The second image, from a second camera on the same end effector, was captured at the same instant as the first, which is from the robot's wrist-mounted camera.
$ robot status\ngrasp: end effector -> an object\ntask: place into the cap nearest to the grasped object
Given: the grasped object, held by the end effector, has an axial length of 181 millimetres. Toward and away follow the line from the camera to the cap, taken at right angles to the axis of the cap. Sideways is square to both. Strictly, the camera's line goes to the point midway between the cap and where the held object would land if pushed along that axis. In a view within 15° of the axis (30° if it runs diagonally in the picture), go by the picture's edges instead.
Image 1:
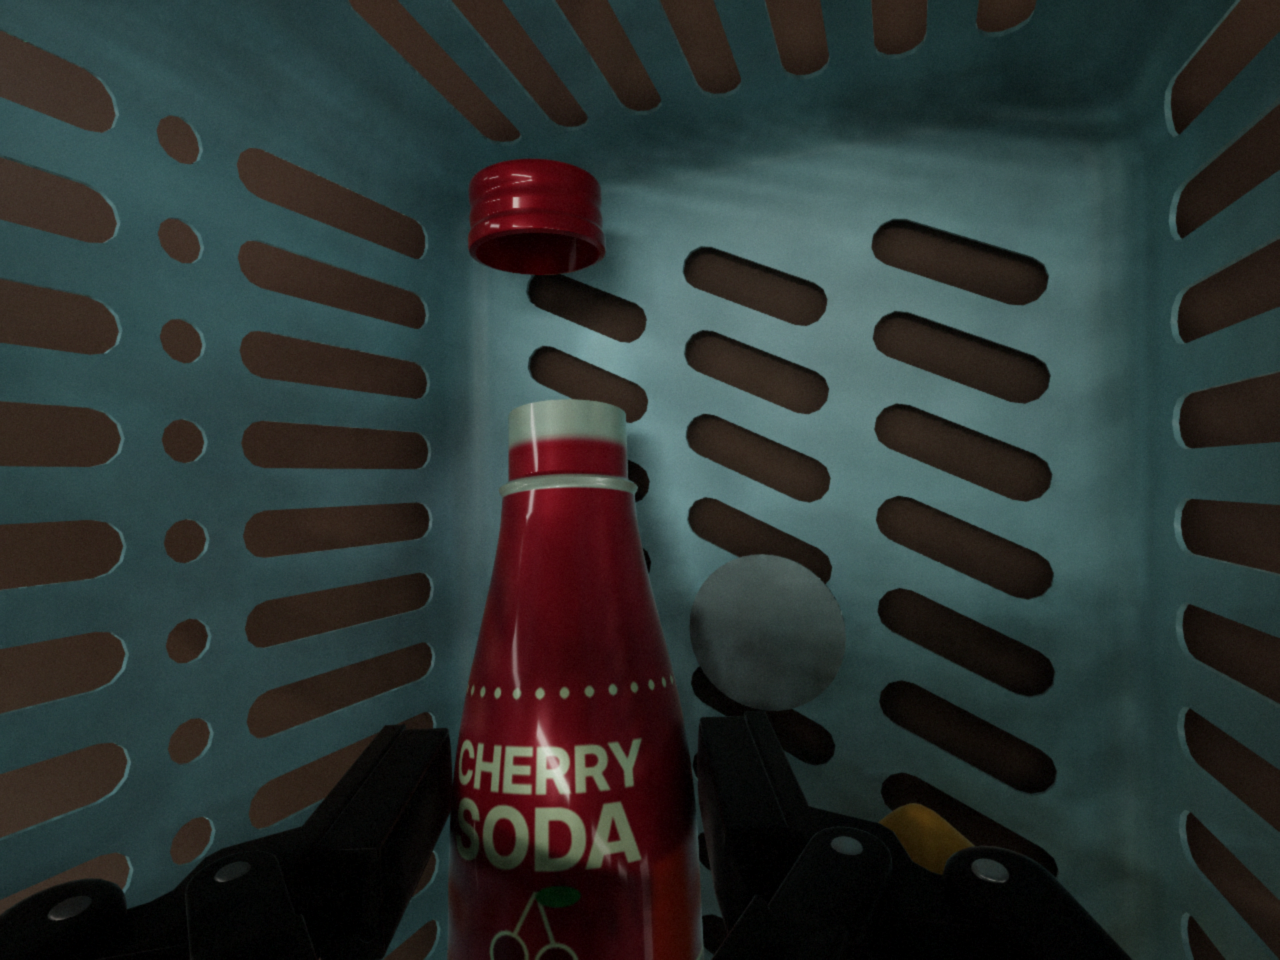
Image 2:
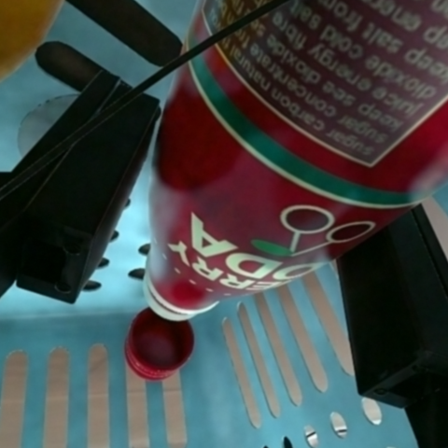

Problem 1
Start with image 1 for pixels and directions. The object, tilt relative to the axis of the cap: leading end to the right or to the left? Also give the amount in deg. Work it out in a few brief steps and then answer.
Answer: Leading end at (567, 416)
50 mm back along its center line: (571, 624)
If it were straight, that would be at (575, 620)
The difference has a component of 5.0 px to the left
At about 4.2 px/mm, that's 5.0 / 4.2 = 1.2 mm
Its back end leans asin(1.2 / 50) = 1° that way, so its leading end points to the right
Answer: 1° right
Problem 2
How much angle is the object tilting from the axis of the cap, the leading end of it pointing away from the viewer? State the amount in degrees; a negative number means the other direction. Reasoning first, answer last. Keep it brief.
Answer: If it were straight, the object would be seen about 84° from end-on
It's seen about 74° from end-on
Its back end leans 84 - 74 = 10° toward the viewer, so its leading end points away from the viewer
Answer: 10
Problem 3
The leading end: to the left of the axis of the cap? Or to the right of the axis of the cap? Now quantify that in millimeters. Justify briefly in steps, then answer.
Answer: Leading end at (567, 416), cap at (538, 255)
Gap along the axis ≈ 38.6 mm
Pushed straight in, it lands at (561, 260)
Its miss has a component of 22.6 px to the right
Scale that way ≈ 4.14 px/mm
Offset = 22.6 / 4.14 = 5.5 mm
Answer: 5.5 mm right
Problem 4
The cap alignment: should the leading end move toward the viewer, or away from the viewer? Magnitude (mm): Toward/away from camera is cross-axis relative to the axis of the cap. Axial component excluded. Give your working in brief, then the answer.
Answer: Image 1: leading end at (567, 416), cap at (538, 255)
Image 2: leading end at (177, 285), cap at (162, 335)
Let g be the gap along the axis, d the offset away from image 1's camera, and s the offset to the right in image 1
s ≈ 5.5 mm
In image 1 it looks 37.8 mm out along the axis: 0.95 g + 0.32 d - 0.01 s = 37.8
In image 2 it looks 19.5 mm out along the axis: 0.44 g + 0.88 d - 0.18 s = 19.5
Solving: g = 38.5 mm, d = 4.0 mm
Answer: 4.0 mm toward
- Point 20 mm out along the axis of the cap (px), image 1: (541, 338)
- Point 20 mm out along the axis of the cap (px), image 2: (173, 318)
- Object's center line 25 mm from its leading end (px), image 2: (193, 263)
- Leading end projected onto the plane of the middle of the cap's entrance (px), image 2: (155, 323)
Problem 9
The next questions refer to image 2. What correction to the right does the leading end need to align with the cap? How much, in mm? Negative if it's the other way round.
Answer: 6.1
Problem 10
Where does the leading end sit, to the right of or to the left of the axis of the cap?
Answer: Left
